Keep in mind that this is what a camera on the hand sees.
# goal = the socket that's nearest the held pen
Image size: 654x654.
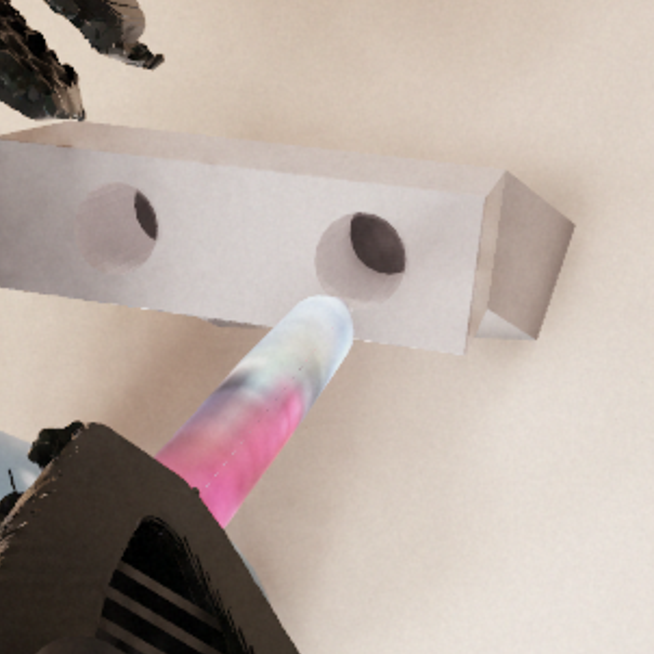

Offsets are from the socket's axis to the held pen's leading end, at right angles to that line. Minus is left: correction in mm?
2.7 mm
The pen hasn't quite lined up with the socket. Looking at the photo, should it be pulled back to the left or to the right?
It should be pulled back to the right.
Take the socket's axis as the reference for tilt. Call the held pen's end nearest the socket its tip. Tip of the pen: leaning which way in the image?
Right
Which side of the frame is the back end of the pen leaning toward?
Left
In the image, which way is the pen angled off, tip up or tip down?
Tip up
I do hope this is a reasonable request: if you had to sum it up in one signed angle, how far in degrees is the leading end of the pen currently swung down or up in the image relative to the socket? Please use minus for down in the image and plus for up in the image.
+6°
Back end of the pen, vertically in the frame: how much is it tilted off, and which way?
6°, down
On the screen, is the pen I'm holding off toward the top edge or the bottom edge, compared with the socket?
bottom
